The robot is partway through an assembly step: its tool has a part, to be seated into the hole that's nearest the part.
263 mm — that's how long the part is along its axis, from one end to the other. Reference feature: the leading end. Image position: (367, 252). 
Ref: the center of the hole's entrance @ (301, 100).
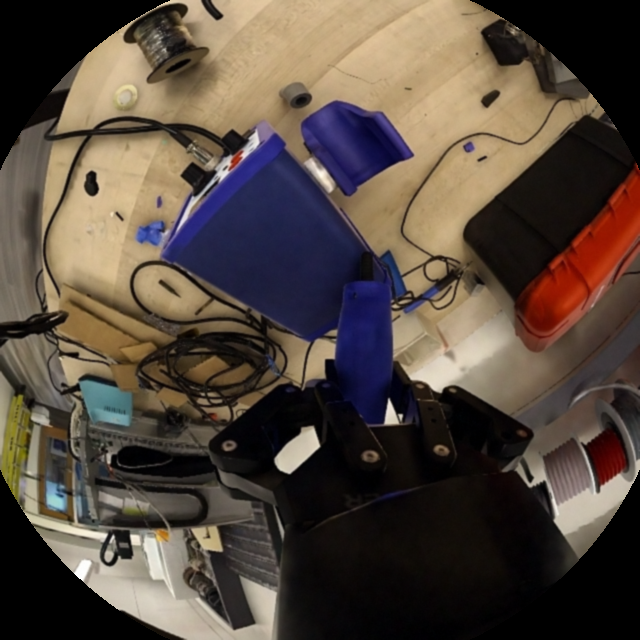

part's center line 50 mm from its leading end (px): (365, 326)
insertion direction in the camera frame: [-0.39, -0.91, -0.13]
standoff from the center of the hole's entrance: 133 mm
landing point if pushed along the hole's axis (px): (293, 108)

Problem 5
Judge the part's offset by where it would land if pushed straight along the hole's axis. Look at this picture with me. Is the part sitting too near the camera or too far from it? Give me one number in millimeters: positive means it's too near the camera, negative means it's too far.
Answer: -4 mm

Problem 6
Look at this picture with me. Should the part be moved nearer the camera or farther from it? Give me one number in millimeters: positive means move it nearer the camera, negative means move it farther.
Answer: +4 mm

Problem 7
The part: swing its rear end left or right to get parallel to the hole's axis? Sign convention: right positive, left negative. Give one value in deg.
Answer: 21

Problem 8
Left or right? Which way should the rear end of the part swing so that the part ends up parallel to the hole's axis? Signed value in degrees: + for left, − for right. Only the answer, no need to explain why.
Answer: -21

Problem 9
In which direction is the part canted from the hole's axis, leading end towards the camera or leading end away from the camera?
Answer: away

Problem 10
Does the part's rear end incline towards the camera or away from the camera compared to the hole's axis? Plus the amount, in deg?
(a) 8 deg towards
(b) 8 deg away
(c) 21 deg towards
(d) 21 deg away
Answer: c
